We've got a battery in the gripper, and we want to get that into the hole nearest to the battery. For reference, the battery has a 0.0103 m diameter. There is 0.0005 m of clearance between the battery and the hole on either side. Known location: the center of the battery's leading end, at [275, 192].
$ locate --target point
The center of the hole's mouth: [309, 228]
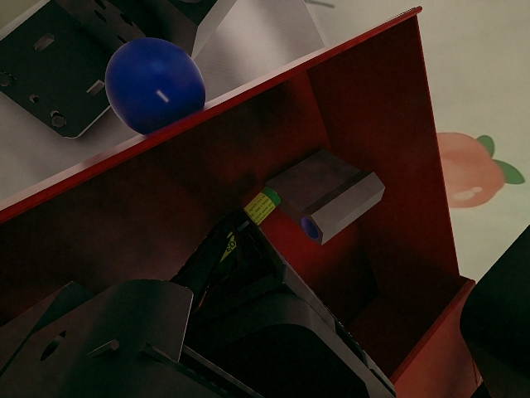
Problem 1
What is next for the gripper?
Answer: Tilt the battery's rear end 13° up in the image and 10° toward the camera, pivoting on its leading end. Shift the battery 23 mm down in the image and 3 mm toward the camera. Then guide it straight in.
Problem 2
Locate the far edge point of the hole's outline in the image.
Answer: [304, 230]
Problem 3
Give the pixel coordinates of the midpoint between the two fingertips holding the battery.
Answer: [240, 225]
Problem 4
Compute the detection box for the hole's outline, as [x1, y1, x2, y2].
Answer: [301, 217, 318, 238]
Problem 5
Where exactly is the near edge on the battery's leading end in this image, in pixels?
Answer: [277, 190]
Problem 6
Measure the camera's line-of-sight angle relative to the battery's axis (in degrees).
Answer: 75°
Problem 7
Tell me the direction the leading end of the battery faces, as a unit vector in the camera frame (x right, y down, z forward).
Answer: [0.68, -0.69, 0.22]
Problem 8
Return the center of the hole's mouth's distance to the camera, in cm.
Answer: 13.0 cm
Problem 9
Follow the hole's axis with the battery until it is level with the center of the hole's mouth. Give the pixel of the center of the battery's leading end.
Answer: [279, 189]
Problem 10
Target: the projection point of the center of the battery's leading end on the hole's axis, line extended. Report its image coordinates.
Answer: [304, 231]
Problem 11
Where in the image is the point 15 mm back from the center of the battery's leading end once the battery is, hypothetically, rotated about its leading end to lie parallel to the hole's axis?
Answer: [249, 207]
